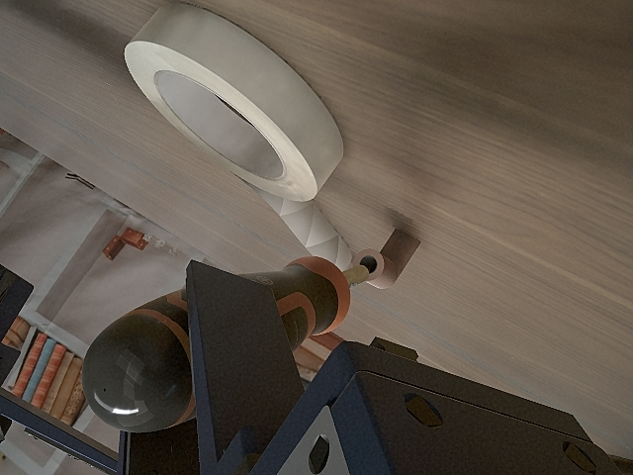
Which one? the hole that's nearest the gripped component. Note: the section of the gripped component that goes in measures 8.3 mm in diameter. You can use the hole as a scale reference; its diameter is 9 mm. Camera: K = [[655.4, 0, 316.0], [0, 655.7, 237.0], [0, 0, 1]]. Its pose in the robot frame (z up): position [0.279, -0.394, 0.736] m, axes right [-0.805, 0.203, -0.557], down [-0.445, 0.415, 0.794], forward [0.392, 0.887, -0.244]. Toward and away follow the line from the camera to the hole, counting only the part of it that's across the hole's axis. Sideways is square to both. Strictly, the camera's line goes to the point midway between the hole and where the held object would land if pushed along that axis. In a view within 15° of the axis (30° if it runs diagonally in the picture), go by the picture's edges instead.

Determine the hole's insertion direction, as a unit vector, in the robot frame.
[0.00, 0.97, -0.26]

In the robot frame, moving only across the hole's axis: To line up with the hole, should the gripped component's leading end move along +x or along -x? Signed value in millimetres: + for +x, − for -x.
5.8

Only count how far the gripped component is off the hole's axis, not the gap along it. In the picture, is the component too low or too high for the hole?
It's too low in the picture.

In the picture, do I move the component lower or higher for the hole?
Move it higher in the picture.

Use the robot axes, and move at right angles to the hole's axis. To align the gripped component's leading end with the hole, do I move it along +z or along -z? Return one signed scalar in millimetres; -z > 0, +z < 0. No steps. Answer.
5.4

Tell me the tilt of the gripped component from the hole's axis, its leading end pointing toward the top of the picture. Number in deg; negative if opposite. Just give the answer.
19

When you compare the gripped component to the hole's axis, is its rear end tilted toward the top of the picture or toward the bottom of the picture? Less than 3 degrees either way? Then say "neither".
down

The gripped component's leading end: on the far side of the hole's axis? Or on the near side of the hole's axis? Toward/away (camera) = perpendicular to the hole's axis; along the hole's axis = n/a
near side

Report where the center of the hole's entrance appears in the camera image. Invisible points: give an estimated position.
(368, 264)

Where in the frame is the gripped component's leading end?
(361, 273)

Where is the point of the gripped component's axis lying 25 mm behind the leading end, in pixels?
(339, 282)

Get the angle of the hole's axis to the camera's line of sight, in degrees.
18

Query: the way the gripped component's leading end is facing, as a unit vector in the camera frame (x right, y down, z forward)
[0.44, -0.12, 0.89]

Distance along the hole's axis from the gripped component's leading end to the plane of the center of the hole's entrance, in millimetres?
21.4 mm

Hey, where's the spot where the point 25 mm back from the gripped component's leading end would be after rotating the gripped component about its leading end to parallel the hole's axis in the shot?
(345, 265)

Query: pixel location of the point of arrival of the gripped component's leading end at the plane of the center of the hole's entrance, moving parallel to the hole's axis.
(372, 279)
